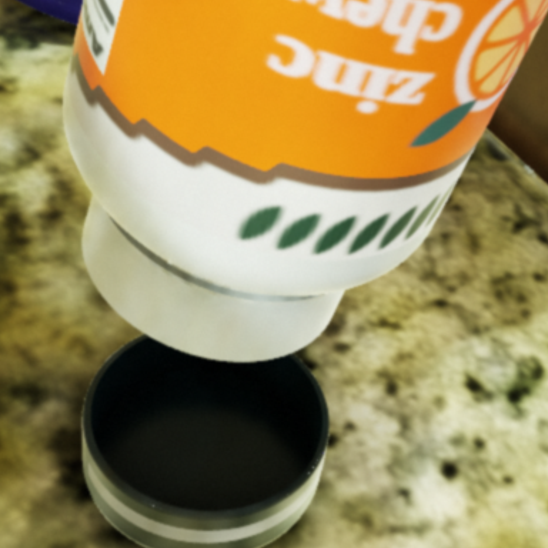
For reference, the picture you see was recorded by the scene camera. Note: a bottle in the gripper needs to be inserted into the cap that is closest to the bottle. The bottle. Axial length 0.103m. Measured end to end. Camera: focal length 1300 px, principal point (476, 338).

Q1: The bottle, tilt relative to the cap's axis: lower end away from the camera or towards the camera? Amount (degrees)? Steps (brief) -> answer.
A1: If it were straight, the bottle would be seen about 43° from end-on
It's seen about 47° from end-on
Its top leans 47 - 43 = 4° away from the camera, so its lower end points towards the camera
Answer: Towards, 4°
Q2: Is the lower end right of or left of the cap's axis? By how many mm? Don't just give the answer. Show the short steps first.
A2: Lower end at (214, 261), cap at (209, 413)
Gap along the axis ≈ 36.6 mm
Pushed straight in, it lands at (198, 413)
Its miss has a component of 10.2 px left
Scale that way ≈ 6.24 px/mm
Offset = 10.2 / 6.24 = 1.6 mm
Answer: Left, 1.6 mm
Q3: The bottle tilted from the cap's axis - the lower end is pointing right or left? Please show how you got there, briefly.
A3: Lower end at (214, 261)
30 mm back along its center line: (275, 101)
If it were straight, that would be at (231, 99)
The difference has a component of 44.5 px right
At about 8.07 px/mm, that's 44.5 / 8.07 = 5.5 mm
Its top leans asin(5.5 / 30) = 11° that way, so its lower end points left
Answer: Left
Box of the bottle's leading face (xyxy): [81, 171, 337, 361]
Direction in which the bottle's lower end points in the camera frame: [-0.39, 0.64, 0.66]
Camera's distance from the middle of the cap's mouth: 21.8 cm
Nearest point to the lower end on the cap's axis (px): (226, 262)
